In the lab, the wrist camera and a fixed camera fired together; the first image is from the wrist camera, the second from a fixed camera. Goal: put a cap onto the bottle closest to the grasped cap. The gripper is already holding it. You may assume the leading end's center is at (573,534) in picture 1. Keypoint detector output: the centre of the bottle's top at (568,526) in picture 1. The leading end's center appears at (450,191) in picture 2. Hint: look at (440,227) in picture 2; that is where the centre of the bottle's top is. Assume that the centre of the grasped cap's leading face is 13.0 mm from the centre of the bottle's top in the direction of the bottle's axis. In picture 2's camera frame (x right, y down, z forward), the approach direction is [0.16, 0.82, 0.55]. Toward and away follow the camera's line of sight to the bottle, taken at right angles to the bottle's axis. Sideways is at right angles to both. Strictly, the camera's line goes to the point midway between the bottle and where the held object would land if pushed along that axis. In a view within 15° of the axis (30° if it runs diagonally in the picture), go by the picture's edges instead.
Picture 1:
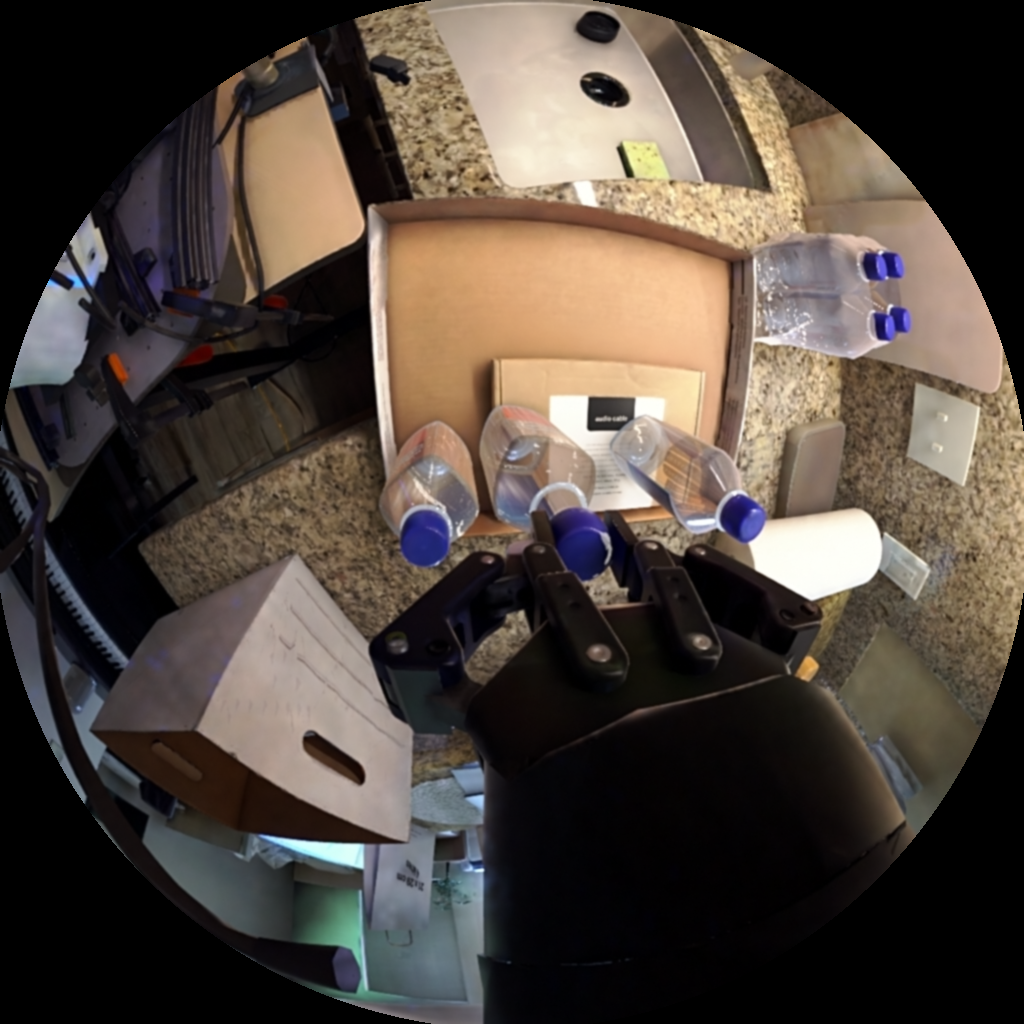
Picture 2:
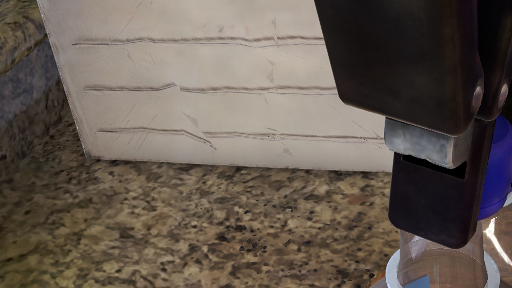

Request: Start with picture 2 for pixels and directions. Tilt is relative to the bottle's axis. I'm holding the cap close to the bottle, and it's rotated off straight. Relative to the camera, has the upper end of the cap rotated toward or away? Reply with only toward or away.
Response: away
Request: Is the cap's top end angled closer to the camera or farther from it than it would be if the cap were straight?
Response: It's angled farther from the camera.
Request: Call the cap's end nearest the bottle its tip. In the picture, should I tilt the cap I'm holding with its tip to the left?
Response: No
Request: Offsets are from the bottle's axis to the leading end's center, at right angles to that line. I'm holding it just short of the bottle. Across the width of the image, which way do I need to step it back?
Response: To the left.
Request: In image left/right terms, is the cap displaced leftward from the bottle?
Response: No
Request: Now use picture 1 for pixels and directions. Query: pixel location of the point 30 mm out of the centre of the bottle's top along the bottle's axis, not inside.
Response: (587,558)
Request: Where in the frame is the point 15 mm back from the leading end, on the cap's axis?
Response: (580,549)
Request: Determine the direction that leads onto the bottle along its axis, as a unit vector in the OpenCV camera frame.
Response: [-0.16, -0.45, 0.88]
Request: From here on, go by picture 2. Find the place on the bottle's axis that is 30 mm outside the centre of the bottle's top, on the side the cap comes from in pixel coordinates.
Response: (438,141)
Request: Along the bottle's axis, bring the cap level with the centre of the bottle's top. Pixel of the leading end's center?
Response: (450,227)
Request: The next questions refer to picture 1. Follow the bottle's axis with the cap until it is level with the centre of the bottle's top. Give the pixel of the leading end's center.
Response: (566,522)
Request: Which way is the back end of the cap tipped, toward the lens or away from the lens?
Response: Toward the lens
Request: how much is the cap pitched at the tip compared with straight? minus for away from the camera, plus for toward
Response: -8°
